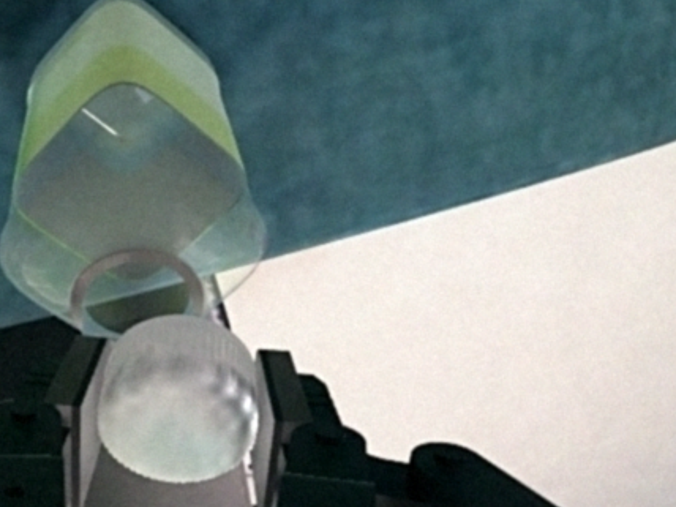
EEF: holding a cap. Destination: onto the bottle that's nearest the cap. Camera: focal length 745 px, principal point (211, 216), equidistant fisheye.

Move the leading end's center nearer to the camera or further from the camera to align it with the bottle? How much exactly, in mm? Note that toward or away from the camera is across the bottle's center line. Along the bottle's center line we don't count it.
Nearer, 0.7 mm
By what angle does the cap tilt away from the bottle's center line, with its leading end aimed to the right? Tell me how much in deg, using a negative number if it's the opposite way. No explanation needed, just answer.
8
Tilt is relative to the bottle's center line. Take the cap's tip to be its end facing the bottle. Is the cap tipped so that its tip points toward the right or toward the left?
Its tip points toward the right.
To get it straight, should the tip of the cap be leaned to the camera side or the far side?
Lean it 8° to the camera side.
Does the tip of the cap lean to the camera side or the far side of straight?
It leans to the far side, by 8°.
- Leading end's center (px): (181, 375)
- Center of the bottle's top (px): (137, 305)
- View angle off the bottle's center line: 41°
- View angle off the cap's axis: 39°
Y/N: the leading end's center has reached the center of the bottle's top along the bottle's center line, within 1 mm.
No
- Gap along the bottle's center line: 23.5 mm
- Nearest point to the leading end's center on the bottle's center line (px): (143, 376)
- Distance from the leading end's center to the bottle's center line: 8.1 mm
